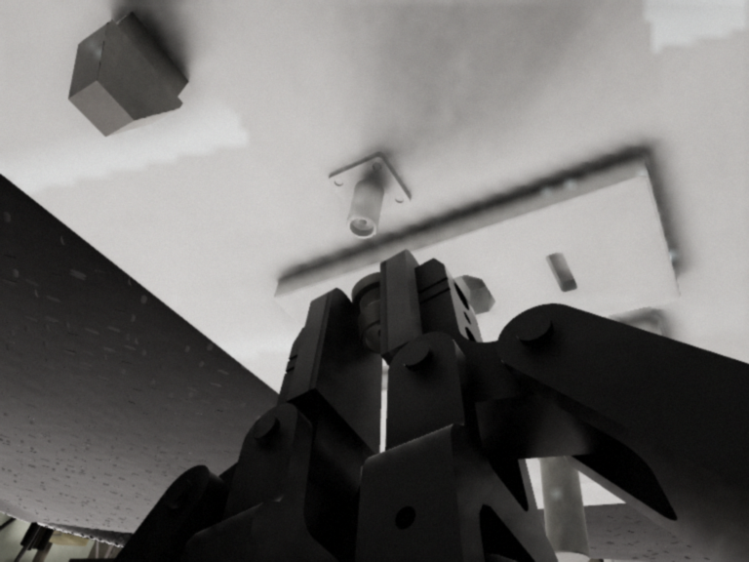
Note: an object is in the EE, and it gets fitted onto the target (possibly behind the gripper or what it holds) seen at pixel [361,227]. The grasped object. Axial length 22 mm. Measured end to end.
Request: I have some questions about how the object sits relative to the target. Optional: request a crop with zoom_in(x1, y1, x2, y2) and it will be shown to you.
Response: zoom_in(310, 180, 480, 350)
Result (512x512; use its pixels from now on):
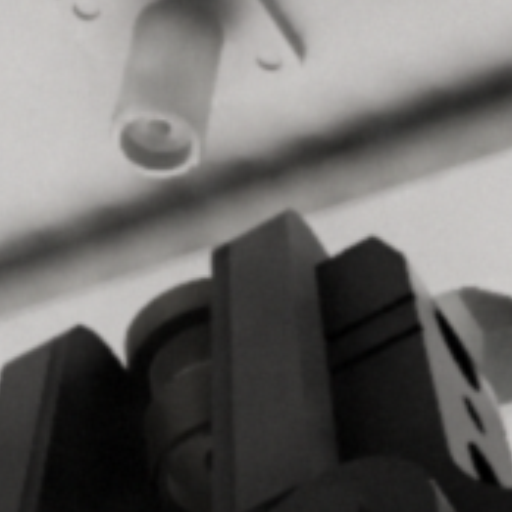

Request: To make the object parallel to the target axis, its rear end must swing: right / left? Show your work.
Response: Leading end at [211, 335]
10 mm back along its center line: [229, 425]
If it were straight, that would be at [196, 429]
The difference has a component of 31.8 px right
At about 12.55 px/mm, that's 31.8 / 12.55 = 2.5 mm
Its rear end leans asin(2.5 / 10) = 14° that way, so its leading end points left
Answer: left

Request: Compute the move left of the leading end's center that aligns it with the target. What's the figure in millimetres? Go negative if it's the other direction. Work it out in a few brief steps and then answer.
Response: Leading end at [211, 335], target at [155, 144]
Gap along the axis ≈ 13.2 mm
Pushed straight on, it lands at [228, 225]
Its miss has a component of 86.0 px right
Scale that way ≈ 11.42 px/mm
Offset = 86.0 / 11.42 = 7.5 mm
Answer: 7.5

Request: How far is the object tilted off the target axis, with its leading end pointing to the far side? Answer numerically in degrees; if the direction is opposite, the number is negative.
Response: 5

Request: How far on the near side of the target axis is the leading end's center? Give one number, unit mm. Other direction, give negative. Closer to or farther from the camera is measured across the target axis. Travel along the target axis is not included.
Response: -8.2
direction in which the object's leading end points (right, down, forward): [-0.14, -0.71, 0.69]
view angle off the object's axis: 47°
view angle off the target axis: 43°
